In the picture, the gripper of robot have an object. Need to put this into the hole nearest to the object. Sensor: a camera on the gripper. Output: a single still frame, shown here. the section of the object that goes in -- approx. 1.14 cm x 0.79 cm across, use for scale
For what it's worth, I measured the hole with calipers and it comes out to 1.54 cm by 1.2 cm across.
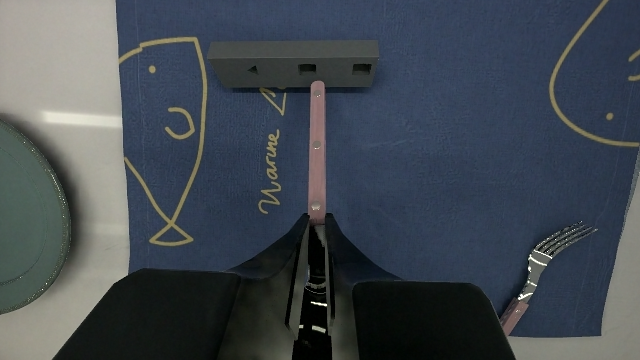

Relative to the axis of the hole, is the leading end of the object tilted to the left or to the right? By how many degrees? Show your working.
Leading end at (318, 83)
50 mm back along its center line: (317, 136)
If it were straight, that would be at (316, 135)
The difference has a component of 0.8 px to the right
At about 1.31 px/mm, that's 0.8 / 1.31 = 0.6 mm
Its back end leans asin(0.6 / 50) = 1° that way, so its leading end points to the left
Answer: left, 1 deg
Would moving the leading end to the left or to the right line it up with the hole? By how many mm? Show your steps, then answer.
Leading end at (318, 83), hole at (307, 70)
Gap along the axis ≈ 14.3 mm
Pushed straight in, it lands at (318, 70)
Its miss has a component of 11.2 px to the right
Scale that way ≈ 1.16 px/mm
Offset = 11.2 / 1.16 = 9.7 mm
Answer: left, 9.7 mm
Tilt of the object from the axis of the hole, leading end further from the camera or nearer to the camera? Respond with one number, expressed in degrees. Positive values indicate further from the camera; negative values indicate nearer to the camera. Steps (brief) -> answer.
If it were straight, the object would be seen about 45° from end-on
It's seen about 47° from end-on
Its back end leans 47 - 45 = 2° further from the camera, so its leading end points nearer to the camera
Answer: -2
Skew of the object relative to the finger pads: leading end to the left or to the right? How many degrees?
left, 1 deg
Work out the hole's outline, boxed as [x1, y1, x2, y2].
[297, 63, 316, 75]
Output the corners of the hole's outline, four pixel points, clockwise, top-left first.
(297, 64), (315, 63), (316, 75), (299, 75)
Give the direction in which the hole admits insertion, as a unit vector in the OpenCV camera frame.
[0.02, -0.94, 0.34]
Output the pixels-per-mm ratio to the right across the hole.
1.2
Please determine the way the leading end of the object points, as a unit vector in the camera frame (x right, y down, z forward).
[0.01, -0.95, 0.31]
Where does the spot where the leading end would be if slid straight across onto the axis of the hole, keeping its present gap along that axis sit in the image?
(306, 83)
